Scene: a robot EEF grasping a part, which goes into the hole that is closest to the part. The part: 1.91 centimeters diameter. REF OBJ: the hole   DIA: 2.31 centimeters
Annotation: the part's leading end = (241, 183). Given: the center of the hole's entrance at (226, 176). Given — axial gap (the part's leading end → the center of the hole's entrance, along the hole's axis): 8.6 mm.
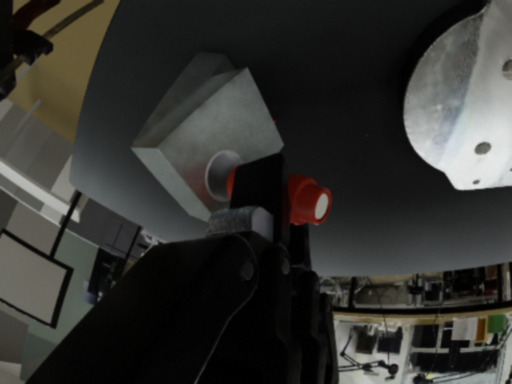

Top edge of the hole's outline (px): (230, 152)
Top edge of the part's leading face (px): (246, 163)
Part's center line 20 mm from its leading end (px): (273, 192)
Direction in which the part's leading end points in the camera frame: [-0.71, -0.22, 0.67]
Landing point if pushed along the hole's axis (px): (229, 180)
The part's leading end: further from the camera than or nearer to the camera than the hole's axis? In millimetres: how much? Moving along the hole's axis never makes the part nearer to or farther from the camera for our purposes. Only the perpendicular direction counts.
Further, 2.8 mm
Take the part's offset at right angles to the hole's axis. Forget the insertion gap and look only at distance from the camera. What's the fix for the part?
Move it toward the camera.
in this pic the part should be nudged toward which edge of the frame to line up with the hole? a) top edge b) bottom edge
a
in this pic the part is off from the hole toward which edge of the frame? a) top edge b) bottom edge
b
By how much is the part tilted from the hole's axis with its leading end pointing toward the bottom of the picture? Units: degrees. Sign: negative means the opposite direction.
-4
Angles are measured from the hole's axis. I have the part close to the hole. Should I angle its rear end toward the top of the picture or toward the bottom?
Top
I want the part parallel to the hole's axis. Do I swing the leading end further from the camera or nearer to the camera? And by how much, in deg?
Nearer, 2°
